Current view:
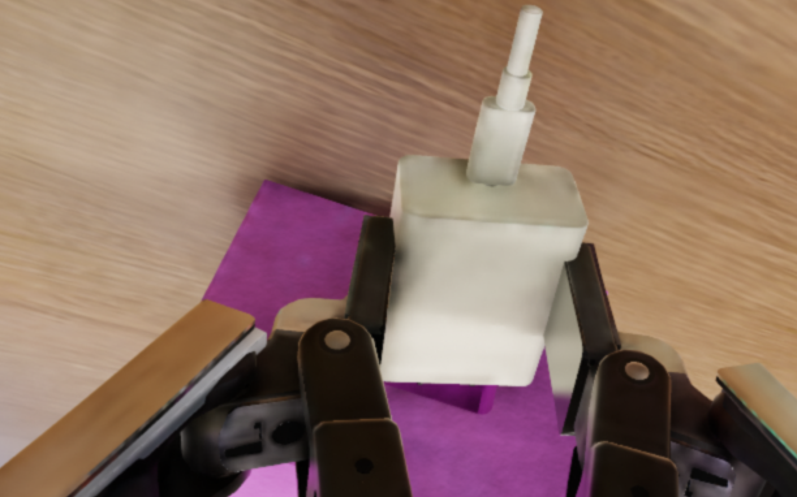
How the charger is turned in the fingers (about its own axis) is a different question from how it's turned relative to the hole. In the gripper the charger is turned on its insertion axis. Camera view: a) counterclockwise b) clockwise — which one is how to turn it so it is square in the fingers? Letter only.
b
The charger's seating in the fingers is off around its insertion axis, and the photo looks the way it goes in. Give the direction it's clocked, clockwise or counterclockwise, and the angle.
counterclockwise, 6.9°
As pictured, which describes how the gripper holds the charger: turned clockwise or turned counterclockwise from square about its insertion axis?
It's held turned counterclockwise from square.
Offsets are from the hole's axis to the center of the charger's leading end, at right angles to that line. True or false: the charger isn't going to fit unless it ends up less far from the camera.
False
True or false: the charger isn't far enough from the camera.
True
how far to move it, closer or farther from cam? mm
farther, 5 mm
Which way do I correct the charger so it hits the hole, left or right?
left
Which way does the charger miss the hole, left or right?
right
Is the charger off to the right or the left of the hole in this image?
The right
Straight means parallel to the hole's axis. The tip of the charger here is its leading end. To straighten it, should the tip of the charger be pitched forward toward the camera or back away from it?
The tip should be pitched back away from the camera.
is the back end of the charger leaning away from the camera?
yes
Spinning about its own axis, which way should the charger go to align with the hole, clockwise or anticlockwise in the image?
It should go clockwise.
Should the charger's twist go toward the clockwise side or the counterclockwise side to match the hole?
clockwise
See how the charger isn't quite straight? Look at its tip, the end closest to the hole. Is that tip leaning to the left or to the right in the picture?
Right
